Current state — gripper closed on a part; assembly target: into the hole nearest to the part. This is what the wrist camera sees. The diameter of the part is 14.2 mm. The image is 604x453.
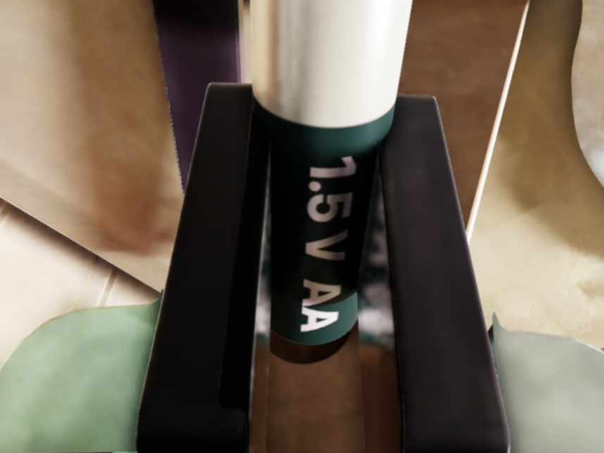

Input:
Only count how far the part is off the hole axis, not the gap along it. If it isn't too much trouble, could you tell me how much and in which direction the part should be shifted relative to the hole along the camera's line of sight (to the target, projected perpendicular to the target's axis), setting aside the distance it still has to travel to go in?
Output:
5 mm away from the camera
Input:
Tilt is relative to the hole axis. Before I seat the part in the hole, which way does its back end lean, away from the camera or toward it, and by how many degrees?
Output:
Away from the camera, by 7 degrees.
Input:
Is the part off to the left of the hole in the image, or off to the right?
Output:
It's off to the right.
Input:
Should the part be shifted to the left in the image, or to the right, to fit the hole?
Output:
It should be shifted to the left.
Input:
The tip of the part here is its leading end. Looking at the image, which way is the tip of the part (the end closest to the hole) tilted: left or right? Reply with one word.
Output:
left
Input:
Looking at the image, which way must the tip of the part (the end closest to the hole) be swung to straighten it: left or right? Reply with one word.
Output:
right
